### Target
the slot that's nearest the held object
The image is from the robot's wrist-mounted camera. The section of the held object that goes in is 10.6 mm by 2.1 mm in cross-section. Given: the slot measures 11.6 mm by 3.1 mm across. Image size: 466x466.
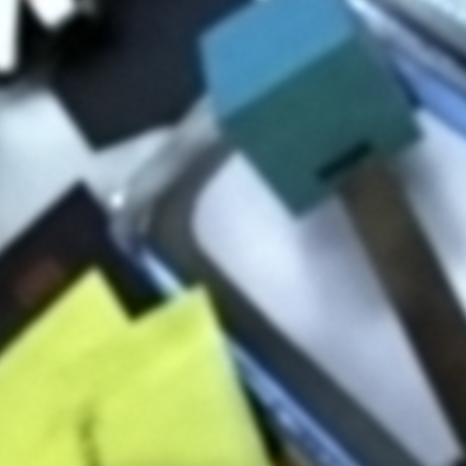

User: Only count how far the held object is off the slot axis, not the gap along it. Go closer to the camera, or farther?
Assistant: Farther.
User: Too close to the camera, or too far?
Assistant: Too close.
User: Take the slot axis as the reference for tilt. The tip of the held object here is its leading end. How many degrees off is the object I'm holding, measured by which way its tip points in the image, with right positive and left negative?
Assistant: -5°
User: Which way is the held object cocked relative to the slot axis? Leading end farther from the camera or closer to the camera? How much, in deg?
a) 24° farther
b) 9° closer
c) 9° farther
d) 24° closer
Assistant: d
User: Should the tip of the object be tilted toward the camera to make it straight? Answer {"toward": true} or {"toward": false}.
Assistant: {"toward": false}
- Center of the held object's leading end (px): (359, 169)
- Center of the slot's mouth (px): (344, 161)
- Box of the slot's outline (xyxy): [313, 139, 374, 184]
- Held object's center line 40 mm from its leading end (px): (455, 356)
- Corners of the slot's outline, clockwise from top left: (313, 172), (366, 139), (374, 150), (322, 184)
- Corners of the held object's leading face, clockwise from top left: (332, 181), (383, 151), (387, 156), (337, 186)
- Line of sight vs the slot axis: 32°
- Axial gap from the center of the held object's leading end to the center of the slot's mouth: 9.4 mm
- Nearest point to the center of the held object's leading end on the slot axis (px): (353, 187)
